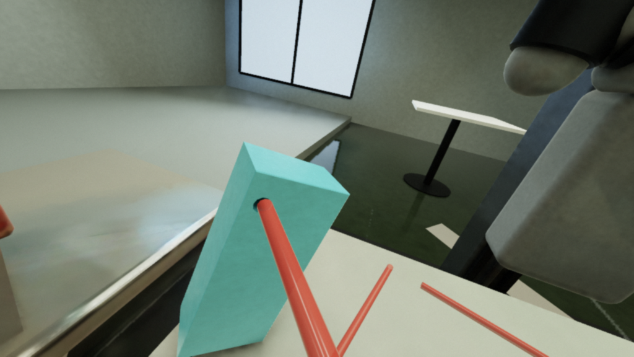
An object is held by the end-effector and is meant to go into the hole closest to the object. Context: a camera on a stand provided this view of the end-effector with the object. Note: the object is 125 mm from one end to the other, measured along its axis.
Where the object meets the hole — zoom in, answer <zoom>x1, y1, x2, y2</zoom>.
<zoom>220, 180, 320, 280</zoom>
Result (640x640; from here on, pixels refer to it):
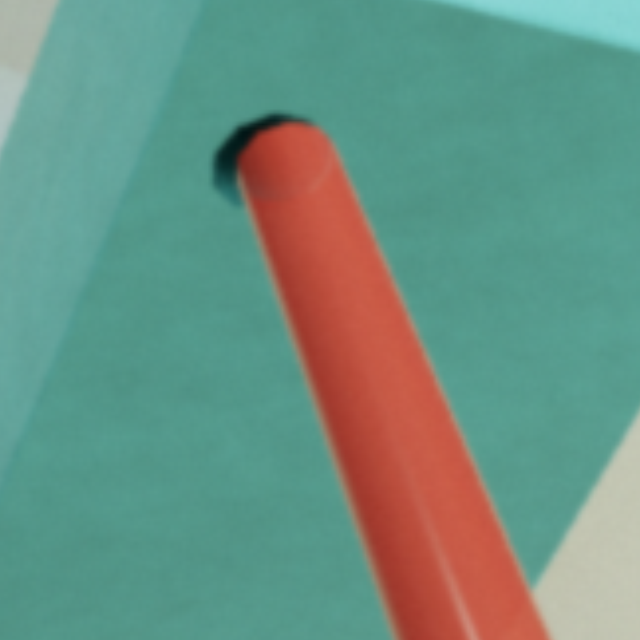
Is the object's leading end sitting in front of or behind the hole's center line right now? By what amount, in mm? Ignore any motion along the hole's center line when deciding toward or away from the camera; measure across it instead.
In front, 2.3 mm
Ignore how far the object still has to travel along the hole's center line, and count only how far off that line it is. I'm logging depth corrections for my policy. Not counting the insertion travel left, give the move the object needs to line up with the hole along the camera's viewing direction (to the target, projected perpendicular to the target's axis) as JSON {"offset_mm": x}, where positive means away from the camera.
{"offset_mm": 2.3}
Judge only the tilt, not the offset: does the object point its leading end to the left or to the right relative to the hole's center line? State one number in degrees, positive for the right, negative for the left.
0
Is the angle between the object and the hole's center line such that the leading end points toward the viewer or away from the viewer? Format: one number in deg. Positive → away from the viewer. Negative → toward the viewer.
-1
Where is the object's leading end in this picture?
(286, 162)
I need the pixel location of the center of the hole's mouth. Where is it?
(271, 163)
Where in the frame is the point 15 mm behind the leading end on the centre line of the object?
(359, 351)
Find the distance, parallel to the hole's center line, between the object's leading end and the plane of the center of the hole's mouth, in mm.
3.3 mm
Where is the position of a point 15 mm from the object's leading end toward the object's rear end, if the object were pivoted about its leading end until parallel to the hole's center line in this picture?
(356, 346)
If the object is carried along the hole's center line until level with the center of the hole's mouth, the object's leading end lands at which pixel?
(273, 129)
